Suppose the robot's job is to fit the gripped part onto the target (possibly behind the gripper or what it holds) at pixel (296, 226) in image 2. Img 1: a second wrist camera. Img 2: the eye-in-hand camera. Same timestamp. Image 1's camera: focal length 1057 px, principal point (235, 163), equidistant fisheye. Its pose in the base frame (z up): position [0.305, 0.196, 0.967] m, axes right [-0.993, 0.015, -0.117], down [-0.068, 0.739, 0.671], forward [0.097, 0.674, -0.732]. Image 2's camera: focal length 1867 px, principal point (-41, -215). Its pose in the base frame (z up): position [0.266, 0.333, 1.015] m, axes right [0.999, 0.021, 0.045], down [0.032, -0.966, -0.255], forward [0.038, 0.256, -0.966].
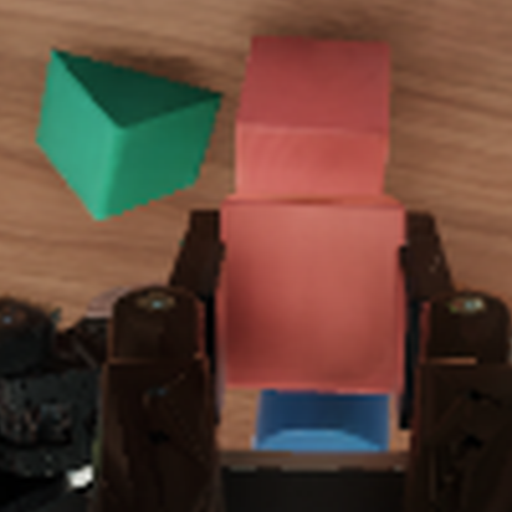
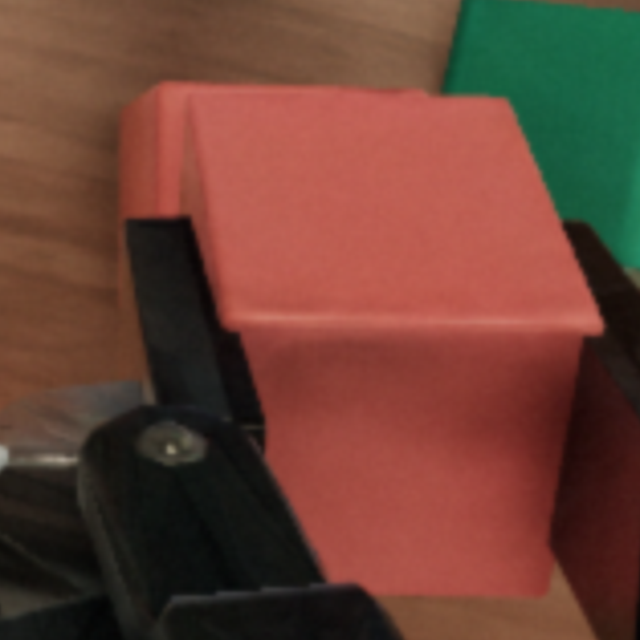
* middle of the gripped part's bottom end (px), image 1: (310, 275)
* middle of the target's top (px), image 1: (309, 187)
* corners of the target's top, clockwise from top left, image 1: (233, 124), (390, 135), (377, 244), (235, 234)
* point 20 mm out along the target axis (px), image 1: (301, 262)
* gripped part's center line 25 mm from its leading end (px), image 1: (312, 296)
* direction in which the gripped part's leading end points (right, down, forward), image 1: [0.06, -0.03, 1.00]
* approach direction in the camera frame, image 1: [0.12, -0.67, 0.73]
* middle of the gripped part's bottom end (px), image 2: (331, 222)
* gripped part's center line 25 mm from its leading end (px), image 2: (381, 422)
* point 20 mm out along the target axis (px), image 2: (342, 220)
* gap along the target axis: 23.2 mm
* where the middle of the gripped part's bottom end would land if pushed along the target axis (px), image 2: (278, 228)
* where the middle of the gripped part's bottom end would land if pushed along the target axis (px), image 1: (318, 186)

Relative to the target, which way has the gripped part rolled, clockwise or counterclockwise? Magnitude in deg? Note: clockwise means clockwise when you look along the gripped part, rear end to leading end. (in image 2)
counterclockwise, 1 degree

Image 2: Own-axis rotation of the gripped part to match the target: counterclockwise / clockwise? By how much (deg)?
clockwise, 1 degree

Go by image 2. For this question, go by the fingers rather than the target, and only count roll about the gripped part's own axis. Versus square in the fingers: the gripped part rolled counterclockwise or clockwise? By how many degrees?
clockwise, 1 degree

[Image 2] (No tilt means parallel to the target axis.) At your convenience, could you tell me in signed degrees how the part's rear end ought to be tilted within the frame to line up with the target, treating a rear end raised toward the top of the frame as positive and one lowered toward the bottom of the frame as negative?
+41°

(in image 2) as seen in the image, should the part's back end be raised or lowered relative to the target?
it should be raised.

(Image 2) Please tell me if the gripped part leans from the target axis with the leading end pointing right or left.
right

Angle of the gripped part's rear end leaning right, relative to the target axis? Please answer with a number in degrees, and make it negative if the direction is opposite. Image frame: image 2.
-3

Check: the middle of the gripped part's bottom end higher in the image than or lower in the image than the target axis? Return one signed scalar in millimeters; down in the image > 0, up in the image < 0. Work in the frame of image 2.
0.3

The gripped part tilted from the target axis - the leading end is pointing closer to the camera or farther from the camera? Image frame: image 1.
farther
